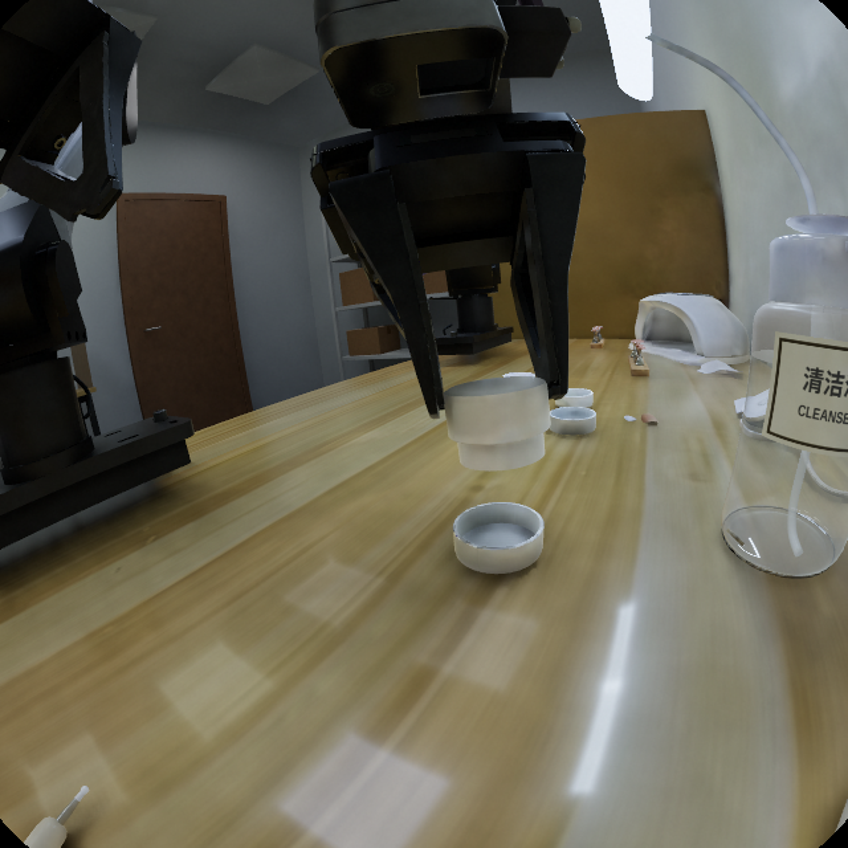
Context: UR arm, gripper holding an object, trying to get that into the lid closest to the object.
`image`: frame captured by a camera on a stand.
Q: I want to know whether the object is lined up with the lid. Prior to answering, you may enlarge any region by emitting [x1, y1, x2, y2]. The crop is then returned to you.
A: [410, 330, 650, 570]
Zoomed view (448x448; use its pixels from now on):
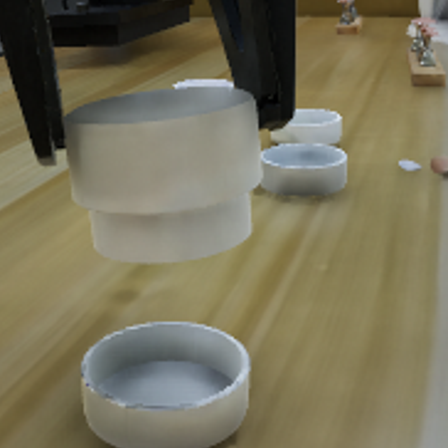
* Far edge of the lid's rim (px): (164, 324)
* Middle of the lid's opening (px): (165, 361)
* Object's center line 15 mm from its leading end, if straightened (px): (168, 153)
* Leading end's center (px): (172, 234)
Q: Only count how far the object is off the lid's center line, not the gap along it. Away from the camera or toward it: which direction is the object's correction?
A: Away from the camera.
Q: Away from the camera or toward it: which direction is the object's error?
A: Toward the camera.
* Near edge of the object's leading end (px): (173, 262)
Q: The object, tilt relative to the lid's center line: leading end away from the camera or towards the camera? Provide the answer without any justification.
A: Towards
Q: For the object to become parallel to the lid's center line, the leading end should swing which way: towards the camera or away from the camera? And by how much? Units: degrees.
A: 3 degrees away
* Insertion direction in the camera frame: [0.10, 0.95, 0.28]
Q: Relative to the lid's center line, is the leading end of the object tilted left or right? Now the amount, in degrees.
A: 3 degrees right
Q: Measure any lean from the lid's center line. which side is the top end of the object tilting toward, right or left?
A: left
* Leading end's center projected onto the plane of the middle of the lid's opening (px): (176, 365)
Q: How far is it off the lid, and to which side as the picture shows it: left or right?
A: 2.1 mm to the right
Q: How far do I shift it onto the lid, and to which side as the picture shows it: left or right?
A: 2.1 mm to the left
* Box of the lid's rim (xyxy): [87, 324, 242, 405]
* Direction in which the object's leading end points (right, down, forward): [0.15, 0.96, 0.22]
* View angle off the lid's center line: 59 degrees
